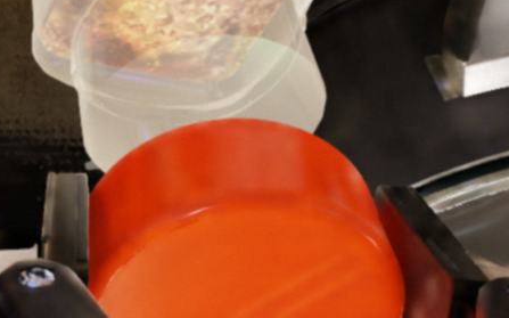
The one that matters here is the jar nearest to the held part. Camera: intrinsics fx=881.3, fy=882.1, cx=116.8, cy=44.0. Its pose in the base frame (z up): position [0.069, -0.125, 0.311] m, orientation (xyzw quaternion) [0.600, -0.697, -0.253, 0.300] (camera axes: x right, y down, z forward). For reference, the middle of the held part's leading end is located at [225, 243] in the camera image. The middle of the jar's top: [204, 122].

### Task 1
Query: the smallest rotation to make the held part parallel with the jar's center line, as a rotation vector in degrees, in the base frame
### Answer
[3, -19, 0]
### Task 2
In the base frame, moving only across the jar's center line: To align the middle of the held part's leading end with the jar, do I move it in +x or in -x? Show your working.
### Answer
Move right ≈ 1.4 mm, along [0.11, -0.99, 0.00]
Move away from the camera ≈ -5.2 mm, along [-0.99, -0.11, 0.00]
x: 1.4 × 0.11 + -5.2 × -0.99 = 5.3 mm
=> +x
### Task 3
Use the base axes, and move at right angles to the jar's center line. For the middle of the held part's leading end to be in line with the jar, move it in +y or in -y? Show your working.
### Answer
Move right ≈ 1.4 mm, along [0.11, -0.99, 0.00]
Move away from the camera ≈ -5.2 mm, along [-0.99, -0.11, 0.00]
y: 1.4 × -0.99 + -5.2 × -0.11 = -0.8 mm
=> -y
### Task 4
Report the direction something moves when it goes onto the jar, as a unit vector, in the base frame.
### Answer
[0.00, 0.00, -1.00]
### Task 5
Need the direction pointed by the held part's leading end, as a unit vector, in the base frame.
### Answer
[-0.32, -0.05, -0.95]
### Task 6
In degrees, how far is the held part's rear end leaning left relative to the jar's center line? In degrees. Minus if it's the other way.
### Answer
1
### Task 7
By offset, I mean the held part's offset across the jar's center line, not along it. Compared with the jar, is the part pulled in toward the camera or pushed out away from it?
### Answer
Pushed out
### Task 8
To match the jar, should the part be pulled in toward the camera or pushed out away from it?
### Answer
Pulled in
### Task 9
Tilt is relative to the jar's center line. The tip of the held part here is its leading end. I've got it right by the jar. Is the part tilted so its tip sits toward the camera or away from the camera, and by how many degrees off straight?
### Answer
Tip away from the camera, 19°
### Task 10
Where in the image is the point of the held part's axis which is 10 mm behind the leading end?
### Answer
[233, 279]
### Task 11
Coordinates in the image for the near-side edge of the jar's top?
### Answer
[185, 39]
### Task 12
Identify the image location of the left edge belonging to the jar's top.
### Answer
[84, 149]
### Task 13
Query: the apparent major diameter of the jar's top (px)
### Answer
246
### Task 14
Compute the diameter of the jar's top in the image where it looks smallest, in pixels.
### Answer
152
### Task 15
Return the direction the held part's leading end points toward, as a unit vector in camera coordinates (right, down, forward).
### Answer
[-0.03, -0.46, 0.89]
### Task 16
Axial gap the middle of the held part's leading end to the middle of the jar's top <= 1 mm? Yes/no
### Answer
No
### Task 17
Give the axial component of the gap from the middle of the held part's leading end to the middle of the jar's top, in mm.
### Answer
25.3
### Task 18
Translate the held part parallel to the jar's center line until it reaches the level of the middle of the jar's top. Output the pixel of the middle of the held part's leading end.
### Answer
[201, 138]
